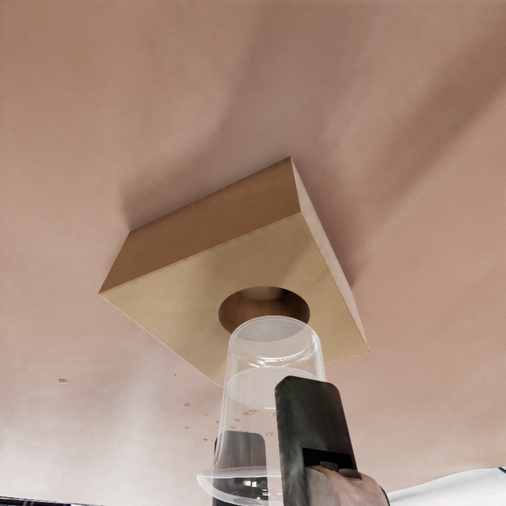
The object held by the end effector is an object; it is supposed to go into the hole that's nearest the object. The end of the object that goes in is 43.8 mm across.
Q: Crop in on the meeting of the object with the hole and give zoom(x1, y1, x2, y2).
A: zoom(100, 196, 410, 506)
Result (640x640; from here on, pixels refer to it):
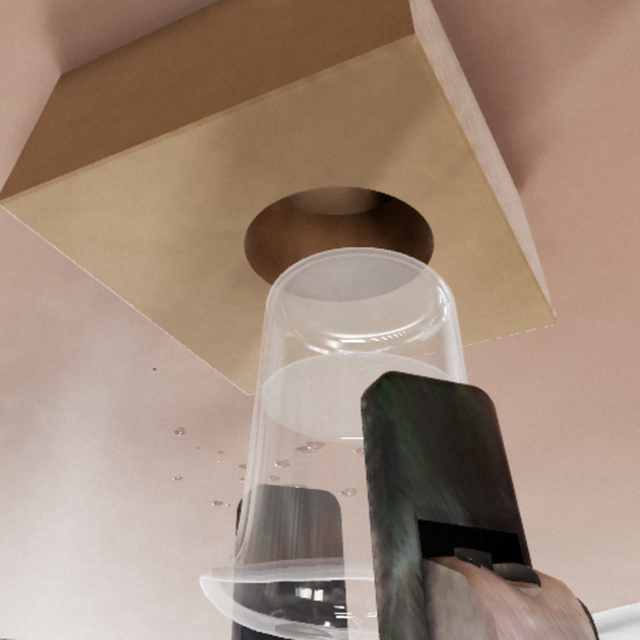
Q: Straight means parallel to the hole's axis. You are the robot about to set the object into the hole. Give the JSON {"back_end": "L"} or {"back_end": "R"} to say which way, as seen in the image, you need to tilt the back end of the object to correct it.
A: {"back_end": "R"}
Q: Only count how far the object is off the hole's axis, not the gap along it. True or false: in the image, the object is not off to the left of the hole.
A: True
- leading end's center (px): [360, 295]
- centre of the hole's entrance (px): [338, 249]
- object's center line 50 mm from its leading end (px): [362, 541]
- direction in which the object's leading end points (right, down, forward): [0.05, -0.66, 0.75]
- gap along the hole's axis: 13.6 mm
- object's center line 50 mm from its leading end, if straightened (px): [372, 543]
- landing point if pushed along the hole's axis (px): [357, 248]
